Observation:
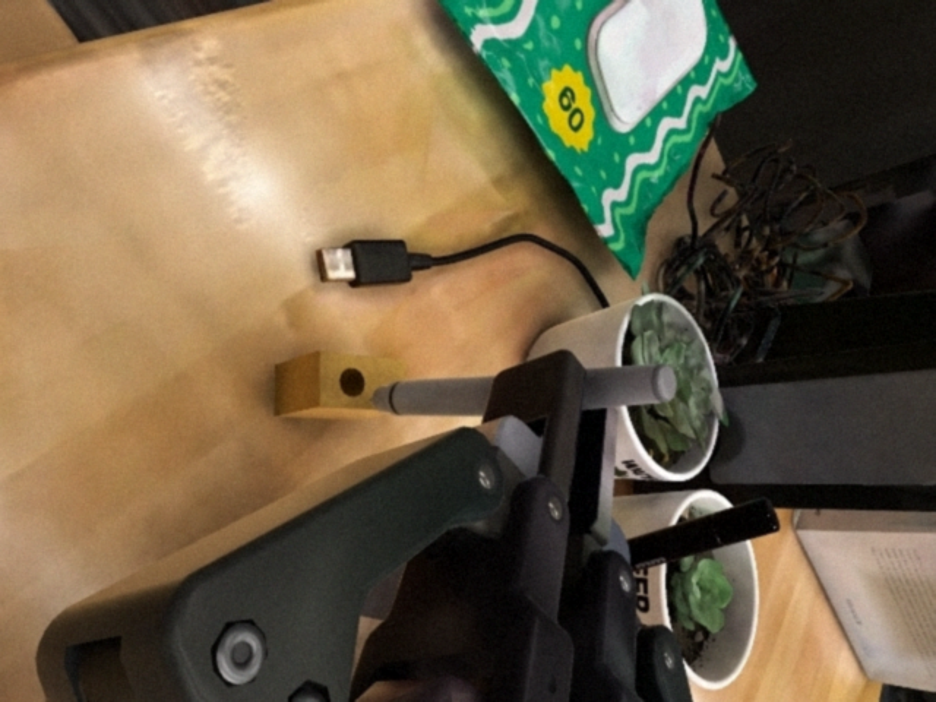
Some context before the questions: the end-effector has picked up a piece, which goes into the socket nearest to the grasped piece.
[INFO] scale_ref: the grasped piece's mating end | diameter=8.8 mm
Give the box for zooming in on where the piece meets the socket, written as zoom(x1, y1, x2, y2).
zoom(300, 320, 450, 470)
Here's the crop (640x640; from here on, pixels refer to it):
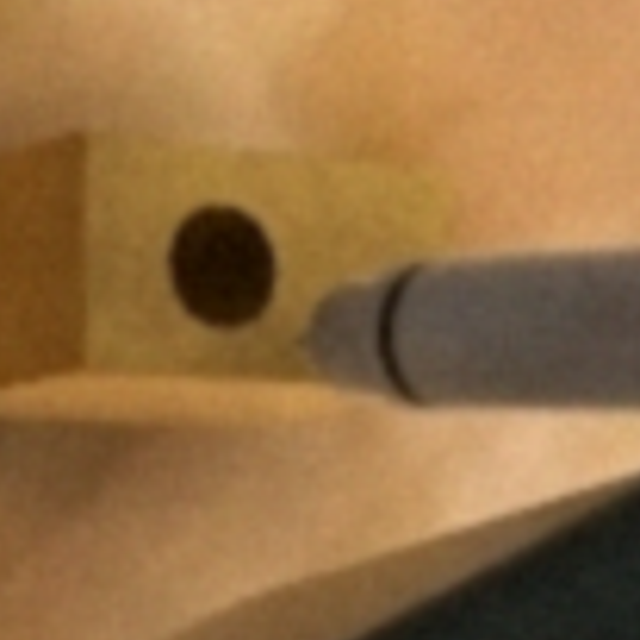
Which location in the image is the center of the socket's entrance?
(223,266)
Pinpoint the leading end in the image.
(297,342)
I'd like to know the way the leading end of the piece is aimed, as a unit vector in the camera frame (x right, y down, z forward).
[-0.69, 0.08, 0.71]
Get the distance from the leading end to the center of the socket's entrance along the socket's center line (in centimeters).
0.41 cm
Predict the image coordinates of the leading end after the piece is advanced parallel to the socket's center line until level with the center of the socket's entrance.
(266,348)
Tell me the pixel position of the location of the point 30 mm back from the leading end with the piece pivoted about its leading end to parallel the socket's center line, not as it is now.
(552,290)
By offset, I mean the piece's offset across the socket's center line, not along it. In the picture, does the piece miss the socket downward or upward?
It misses downward in the picture.
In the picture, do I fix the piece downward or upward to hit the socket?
Fix it upward in the picture.
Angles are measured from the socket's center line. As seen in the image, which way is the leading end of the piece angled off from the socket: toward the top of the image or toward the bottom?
top
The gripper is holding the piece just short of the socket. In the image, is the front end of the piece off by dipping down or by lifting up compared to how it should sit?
up
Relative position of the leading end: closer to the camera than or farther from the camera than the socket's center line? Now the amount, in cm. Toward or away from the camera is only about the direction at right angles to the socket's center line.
farther, 0.22 cm
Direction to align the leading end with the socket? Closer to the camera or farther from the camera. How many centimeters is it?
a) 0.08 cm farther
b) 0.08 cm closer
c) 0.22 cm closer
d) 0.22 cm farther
c
